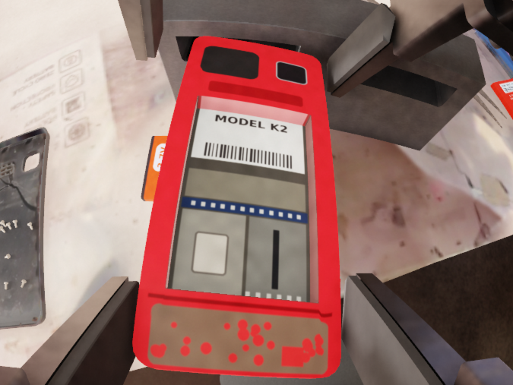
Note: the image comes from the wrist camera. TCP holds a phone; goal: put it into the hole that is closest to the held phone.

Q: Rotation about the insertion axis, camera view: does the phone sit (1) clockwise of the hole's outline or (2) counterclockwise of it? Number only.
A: 1

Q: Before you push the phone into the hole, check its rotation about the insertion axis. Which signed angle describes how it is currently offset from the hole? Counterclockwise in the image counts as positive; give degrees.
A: -10.0°

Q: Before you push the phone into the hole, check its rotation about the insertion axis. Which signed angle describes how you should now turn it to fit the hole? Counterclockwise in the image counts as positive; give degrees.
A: +10.0°

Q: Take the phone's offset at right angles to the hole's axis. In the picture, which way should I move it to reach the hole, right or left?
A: left

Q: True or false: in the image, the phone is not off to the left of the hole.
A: True

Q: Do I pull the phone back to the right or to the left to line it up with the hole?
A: left

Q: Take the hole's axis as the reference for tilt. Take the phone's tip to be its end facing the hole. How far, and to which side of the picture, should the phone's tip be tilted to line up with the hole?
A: 3.7° to the right

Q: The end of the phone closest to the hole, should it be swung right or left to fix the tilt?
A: It should be swung right.

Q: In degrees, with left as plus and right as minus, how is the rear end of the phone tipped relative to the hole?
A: -3.7°

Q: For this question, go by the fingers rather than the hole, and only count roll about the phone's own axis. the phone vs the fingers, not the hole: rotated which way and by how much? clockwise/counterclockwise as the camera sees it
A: clockwise, 10.3°

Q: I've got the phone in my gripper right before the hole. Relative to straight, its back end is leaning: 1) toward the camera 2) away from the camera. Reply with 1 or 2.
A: 1

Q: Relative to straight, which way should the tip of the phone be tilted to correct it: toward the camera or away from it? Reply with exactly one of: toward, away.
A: toward

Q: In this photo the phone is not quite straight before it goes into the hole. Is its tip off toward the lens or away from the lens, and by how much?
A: Away from the lens, 12.6°

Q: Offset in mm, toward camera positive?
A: 11.4 mm
